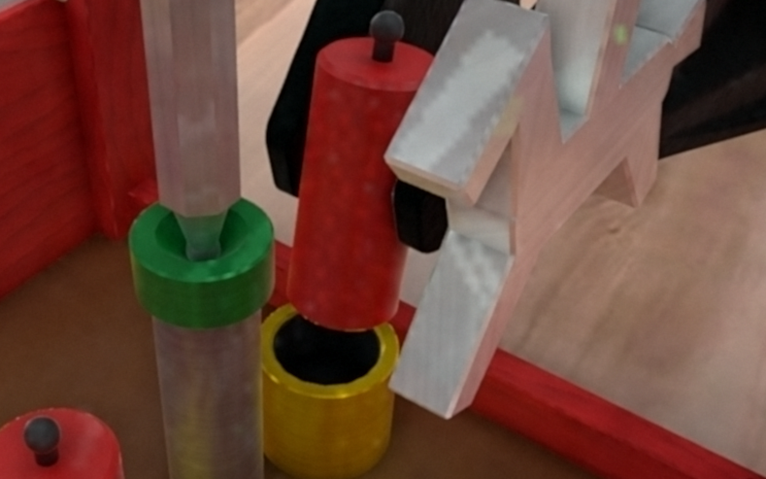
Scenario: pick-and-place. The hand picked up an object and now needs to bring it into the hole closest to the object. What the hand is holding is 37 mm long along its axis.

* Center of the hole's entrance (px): (326, 343)
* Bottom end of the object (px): (341, 301)
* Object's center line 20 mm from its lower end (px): (365, 158)
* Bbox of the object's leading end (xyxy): [285, 270, 396, 334]
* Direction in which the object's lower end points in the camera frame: [-0.09, 0.83, 0.55]

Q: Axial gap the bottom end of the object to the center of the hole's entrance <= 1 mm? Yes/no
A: No
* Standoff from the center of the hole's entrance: 13.8 mm
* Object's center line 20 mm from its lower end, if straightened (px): (348, 170)
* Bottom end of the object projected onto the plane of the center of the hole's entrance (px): (337, 377)

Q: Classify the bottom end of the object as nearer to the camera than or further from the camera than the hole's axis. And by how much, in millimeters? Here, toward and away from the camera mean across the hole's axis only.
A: Nearer, 6.3 mm

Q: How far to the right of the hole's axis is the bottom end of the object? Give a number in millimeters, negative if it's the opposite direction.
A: 1.6

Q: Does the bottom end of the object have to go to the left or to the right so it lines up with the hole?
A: Left

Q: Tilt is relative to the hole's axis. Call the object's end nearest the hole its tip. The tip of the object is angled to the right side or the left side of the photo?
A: It is angled to the left side.

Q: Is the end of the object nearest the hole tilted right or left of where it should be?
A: left

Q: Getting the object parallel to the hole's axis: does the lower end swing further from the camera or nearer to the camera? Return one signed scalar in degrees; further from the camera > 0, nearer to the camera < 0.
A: 8.5

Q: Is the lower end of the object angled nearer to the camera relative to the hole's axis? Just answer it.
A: Yes
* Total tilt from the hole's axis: 10.1 degrees
